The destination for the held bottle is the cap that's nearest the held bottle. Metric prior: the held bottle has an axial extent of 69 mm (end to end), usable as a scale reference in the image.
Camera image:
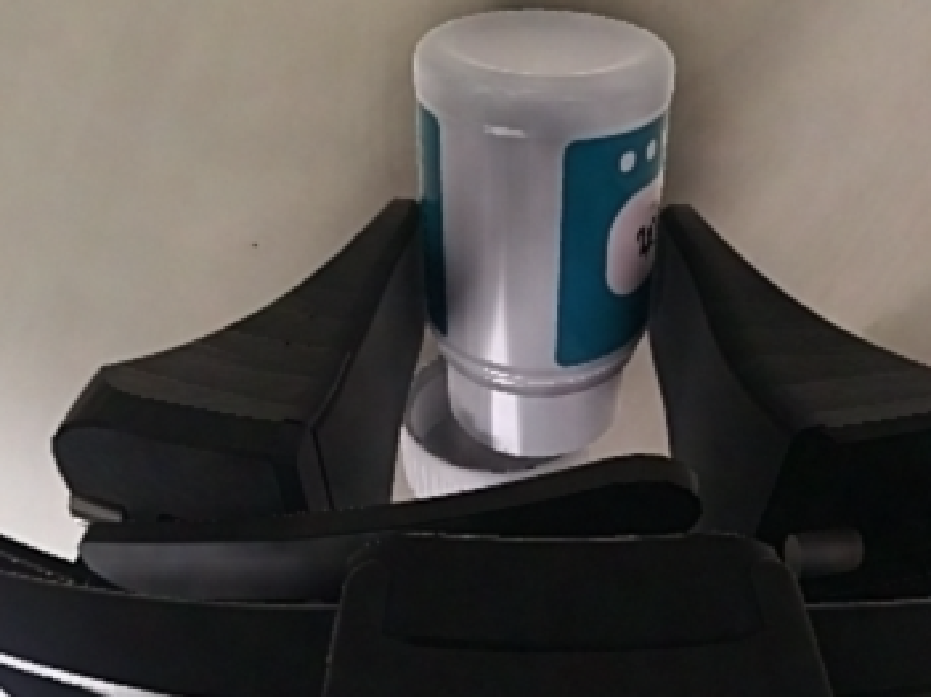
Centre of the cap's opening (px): [495, 403]
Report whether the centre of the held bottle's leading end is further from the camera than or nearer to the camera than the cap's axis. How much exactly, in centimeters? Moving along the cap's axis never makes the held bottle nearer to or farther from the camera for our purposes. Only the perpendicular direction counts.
0.00 cm
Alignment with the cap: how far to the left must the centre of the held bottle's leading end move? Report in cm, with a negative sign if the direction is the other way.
0.71
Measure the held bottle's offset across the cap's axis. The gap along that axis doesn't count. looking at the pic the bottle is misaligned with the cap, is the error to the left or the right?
to the right
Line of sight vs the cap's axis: 45.5°
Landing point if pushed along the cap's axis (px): [534, 404]
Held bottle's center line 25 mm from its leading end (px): [537, 289]
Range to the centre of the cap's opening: 14.4 cm
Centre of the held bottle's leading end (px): [535, 395]
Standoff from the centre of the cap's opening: 0.24 cm
